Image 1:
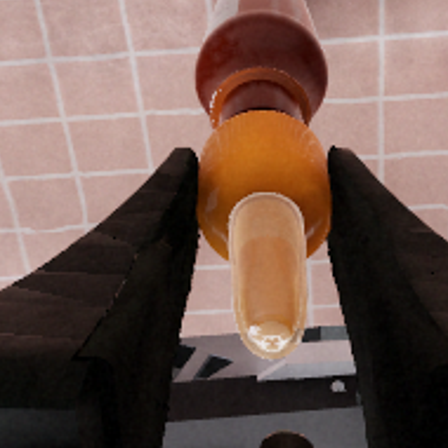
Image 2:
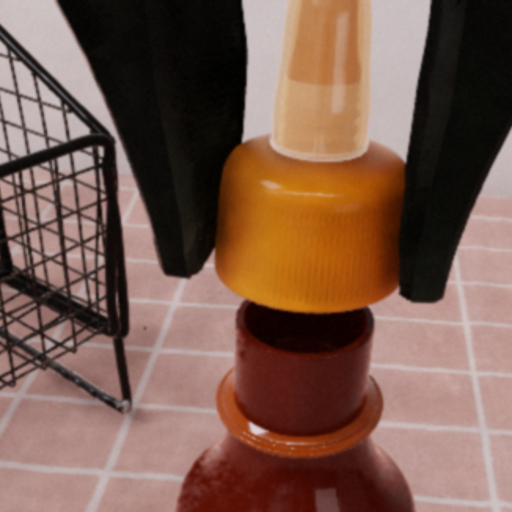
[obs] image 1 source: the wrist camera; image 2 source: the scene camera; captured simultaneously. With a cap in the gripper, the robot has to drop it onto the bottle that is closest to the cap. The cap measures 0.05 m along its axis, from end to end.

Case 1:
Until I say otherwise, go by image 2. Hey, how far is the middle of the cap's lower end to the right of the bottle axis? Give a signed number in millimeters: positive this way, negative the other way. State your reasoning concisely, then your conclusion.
Leading end at (309, 268), bottle at (305, 317)
Gap along the axis ≈ 10.0 mm
Pushed straight on, it lands at (306, 316)
Its miss has a component of 1.5 px to the right
Scale that way ≈ 5.65 px/mm
Offset = 1.5 / 5.65 = 0.3 mm
So: 0.3
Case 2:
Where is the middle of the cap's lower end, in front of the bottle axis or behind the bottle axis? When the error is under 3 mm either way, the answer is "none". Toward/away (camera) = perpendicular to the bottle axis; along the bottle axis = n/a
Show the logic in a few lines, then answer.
Image 2: leading end at (309, 268), bottle at (305, 317)
Image 1: leading end at (262, 167), bottle at (261, 146)
Let g be the gap along the axis, d the offset away from image 2's camera, and s the offset to the right in image 2
s ≈ 0.3 mm
In image 2 it looks 8.4 mm out along the axis: 0.83 g + 0.55 d = 8.4
In image 1 it looks 5.2 mm out along the axis: 0.53 g - 0.84 d - 0.1 s = 5.2
Solving: g = 10.0 mm, d = 0.1 mm
So: none
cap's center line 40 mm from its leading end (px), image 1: (264, 291)
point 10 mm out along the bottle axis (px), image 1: (261, 168)
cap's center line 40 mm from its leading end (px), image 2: (322, 27)
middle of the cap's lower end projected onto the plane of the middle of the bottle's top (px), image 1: (262, 146)
